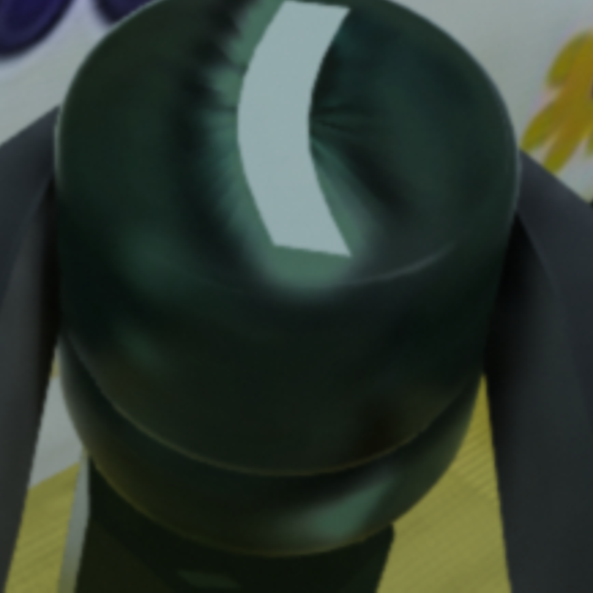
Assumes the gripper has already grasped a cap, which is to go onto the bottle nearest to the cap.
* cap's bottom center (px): [264, 372]
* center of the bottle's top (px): [237, 473]
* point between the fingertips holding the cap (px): [279, 140]
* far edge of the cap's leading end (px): [298, 220]
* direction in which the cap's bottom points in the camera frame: [-0.02, 0.78, 0.63]
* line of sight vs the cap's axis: 34.6°
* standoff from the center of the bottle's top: 11.5 mm
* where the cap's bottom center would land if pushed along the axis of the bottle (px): [238, 476]
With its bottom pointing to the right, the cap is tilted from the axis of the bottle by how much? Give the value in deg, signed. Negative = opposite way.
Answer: 5.2
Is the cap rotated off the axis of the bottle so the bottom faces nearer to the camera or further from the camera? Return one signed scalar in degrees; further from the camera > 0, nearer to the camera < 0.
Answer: 13.2
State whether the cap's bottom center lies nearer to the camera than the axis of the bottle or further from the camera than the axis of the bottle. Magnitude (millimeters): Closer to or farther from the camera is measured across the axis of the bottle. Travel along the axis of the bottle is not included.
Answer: 0.3 mm nearer
